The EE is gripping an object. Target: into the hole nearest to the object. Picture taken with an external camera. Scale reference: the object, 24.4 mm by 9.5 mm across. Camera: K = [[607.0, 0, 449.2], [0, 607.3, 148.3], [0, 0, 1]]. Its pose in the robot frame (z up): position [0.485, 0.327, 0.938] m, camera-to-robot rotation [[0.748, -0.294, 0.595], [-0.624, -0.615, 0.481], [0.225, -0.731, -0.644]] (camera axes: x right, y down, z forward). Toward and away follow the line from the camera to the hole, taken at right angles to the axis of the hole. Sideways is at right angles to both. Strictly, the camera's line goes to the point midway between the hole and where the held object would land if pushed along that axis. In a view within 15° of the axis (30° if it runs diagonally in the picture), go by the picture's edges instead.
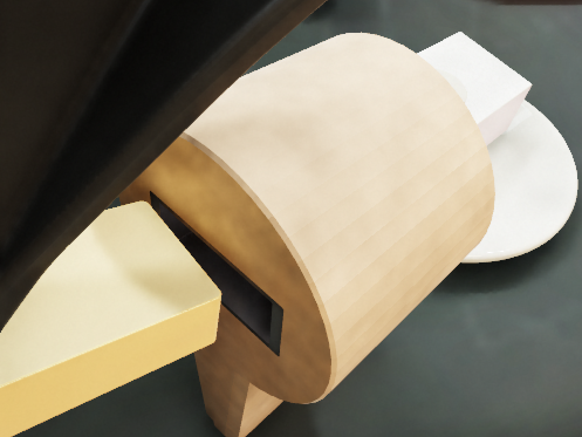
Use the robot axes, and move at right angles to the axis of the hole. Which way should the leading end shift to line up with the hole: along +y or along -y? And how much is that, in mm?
-y, 1.9 mm
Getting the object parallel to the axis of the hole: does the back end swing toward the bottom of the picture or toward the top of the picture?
Down
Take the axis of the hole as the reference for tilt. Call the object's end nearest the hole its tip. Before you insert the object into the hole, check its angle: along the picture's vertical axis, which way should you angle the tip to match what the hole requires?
Up
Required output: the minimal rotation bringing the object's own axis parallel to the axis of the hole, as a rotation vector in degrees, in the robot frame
[2, -10, 10]
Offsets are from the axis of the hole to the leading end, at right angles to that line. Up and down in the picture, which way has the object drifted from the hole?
Up
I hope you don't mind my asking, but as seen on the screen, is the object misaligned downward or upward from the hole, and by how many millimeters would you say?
Upward, 3.7 mm
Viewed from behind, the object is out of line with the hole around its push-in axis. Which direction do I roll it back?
Clockwise
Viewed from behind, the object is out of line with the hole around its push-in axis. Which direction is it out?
Counterclockwise
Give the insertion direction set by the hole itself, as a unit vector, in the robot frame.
[0.97, 0.24, 0.00]
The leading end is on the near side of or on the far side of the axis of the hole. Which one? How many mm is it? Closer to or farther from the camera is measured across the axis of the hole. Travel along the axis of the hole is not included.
Near side, 2.2 mm
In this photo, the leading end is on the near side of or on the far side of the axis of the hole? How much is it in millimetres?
Near side, 2.2 mm
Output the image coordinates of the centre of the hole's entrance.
(213, 273)
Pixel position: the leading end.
(180, 267)
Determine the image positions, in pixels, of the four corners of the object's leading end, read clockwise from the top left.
(145, 198), (224, 295), (218, 341), (143, 243)
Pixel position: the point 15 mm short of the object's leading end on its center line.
(73, 305)
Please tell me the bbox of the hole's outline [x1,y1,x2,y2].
[158, 202, 272, 344]
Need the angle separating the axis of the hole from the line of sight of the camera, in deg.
69.7°
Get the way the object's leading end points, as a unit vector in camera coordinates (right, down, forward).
[0.66, -0.20, 0.73]
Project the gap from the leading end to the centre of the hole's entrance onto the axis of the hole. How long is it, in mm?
4.4 mm
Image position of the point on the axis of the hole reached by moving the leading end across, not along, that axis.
(190, 289)
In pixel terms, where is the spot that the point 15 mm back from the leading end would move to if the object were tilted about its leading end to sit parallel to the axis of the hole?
(84, 329)
